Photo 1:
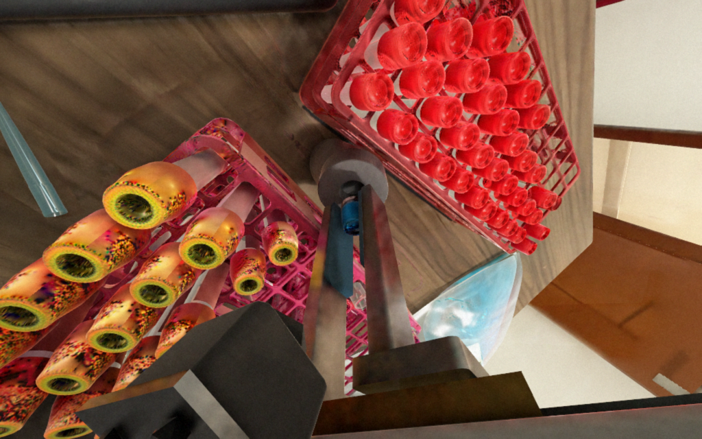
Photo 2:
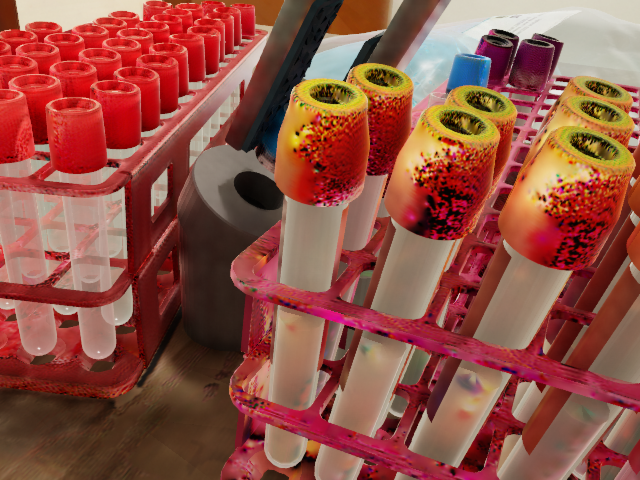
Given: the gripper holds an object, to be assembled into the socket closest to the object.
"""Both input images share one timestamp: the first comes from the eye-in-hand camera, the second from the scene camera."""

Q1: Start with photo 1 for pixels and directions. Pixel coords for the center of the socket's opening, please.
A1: (353, 192)
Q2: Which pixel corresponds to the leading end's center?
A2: (354, 206)
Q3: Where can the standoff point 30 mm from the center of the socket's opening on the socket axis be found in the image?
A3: (353, 223)
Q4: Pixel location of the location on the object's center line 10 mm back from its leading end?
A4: (354, 217)
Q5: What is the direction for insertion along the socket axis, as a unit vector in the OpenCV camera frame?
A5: [0.00, -0.66, 0.75]
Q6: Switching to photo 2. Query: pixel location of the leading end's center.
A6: (278, 161)
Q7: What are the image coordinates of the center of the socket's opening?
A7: (259, 190)
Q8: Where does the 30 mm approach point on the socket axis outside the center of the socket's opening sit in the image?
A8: (298, 120)
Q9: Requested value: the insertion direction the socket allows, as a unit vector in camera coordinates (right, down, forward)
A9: [-0.45, 0.67, 0.60]
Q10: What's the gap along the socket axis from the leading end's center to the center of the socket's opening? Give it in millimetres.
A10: 12.1 mm
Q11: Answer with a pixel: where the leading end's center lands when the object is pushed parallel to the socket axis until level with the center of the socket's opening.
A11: (263, 188)
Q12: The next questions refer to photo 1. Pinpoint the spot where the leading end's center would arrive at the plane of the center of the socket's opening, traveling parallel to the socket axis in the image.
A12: (354, 194)
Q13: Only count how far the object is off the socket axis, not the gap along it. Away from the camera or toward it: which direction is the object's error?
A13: Away from the camera.
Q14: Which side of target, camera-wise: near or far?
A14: Far.
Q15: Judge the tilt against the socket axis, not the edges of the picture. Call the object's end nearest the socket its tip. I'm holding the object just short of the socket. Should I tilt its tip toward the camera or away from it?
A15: Away from the camera.
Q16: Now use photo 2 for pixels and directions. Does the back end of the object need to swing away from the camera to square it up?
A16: No
